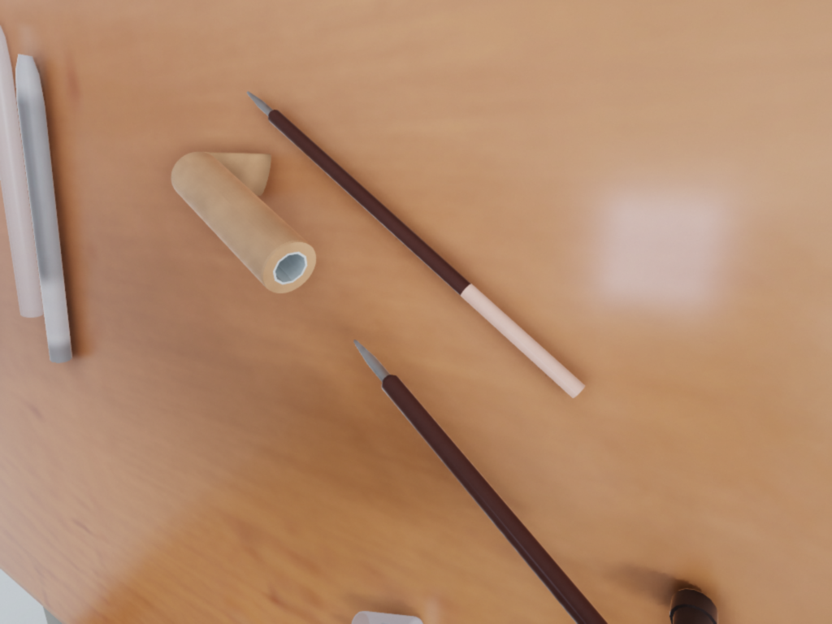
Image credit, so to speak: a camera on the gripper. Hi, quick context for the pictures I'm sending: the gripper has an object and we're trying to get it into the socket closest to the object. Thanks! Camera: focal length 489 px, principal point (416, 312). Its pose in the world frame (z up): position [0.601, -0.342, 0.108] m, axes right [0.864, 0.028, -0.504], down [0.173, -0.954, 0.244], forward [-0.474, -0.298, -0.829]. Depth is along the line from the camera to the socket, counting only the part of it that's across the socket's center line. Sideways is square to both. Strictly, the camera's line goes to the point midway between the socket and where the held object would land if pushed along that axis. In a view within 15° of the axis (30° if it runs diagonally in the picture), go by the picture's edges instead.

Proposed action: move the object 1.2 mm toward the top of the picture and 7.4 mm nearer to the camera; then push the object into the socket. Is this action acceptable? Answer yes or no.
No. Tilt the object's back end 4.5 degrees toward the top of the picture and 8.7 degrees nearer to the camera, pivoting on its leading end. Then make that move, and slide it straight in.

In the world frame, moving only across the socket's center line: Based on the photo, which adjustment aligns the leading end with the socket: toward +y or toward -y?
+y

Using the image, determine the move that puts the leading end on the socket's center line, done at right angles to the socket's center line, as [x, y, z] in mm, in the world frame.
[1.3, 5.6, 4.8]

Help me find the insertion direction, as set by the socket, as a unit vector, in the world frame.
[-0.90, 0.39, -0.20]

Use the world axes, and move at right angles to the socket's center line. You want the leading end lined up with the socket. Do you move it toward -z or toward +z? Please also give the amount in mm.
+z, 4.8 mm

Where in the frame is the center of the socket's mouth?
(290, 268)

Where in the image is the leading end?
(353, 339)

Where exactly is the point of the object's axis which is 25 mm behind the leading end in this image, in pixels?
(431, 432)

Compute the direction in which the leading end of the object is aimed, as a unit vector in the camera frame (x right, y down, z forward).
[-0.64, -0.69, 0.35]

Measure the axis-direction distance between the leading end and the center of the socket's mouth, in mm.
19.3 mm

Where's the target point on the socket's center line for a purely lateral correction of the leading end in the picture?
(344, 321)

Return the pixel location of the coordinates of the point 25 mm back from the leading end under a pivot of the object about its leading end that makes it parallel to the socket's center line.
(435, 421)

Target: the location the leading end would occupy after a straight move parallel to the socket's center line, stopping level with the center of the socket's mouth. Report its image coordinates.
(302, 288)
